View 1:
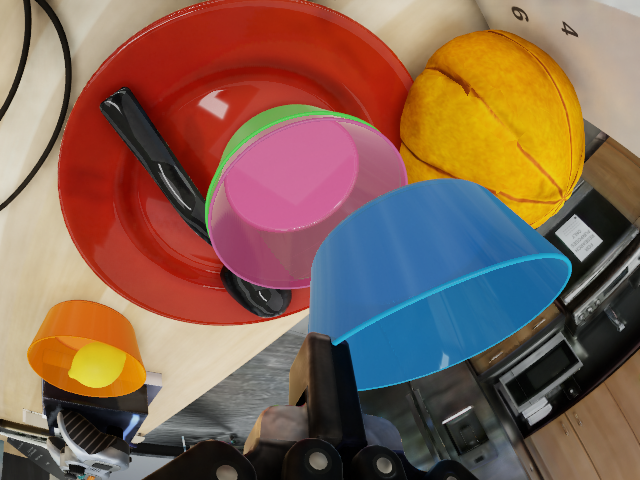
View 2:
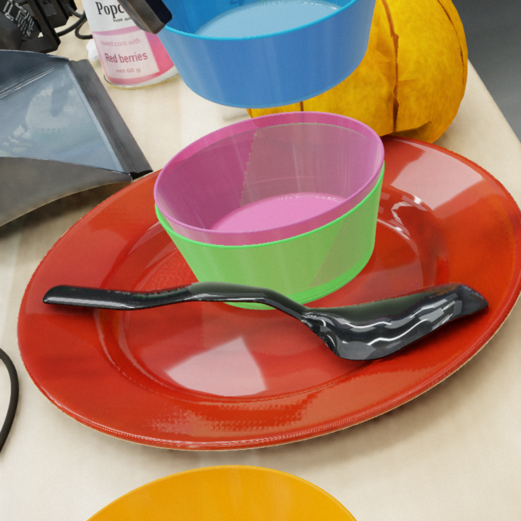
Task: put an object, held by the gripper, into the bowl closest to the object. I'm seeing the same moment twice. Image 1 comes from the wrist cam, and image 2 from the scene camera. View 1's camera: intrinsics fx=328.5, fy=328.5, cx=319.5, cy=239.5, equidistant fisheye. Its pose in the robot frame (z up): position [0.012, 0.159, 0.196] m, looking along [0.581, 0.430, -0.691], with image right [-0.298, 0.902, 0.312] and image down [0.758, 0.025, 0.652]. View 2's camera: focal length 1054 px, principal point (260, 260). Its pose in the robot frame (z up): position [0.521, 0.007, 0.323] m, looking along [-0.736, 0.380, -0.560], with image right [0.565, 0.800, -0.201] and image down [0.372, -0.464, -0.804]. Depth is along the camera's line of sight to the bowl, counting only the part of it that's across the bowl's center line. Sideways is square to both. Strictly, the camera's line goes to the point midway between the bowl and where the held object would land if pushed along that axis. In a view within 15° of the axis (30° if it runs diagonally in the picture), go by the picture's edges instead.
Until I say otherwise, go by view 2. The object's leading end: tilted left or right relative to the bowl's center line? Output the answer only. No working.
Left

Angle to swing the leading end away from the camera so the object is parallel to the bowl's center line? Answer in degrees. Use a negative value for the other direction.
-10

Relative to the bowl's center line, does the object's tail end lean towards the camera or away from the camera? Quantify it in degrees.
10° towards

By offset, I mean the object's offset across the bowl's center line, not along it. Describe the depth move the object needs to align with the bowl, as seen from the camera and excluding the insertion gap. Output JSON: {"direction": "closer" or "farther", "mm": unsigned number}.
{"direction": "closer", "mm": 29}

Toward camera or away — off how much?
29 mm away from the camera.
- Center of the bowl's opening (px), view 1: (315, 217)
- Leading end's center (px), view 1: (408, 251)
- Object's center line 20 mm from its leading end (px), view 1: (424, 286)
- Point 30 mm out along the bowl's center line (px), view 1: (333, 253)
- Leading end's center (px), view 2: (273, 53)
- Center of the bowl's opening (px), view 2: (267, 168)
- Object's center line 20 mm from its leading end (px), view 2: (267, 19)
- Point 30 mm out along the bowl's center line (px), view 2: (255, 116)
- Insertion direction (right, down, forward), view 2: [0.20, 0.80, 0.56]
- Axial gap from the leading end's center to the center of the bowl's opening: 47 mm
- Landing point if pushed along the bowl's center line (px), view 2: (290, 135)
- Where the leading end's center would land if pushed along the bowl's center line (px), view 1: (368, 195)
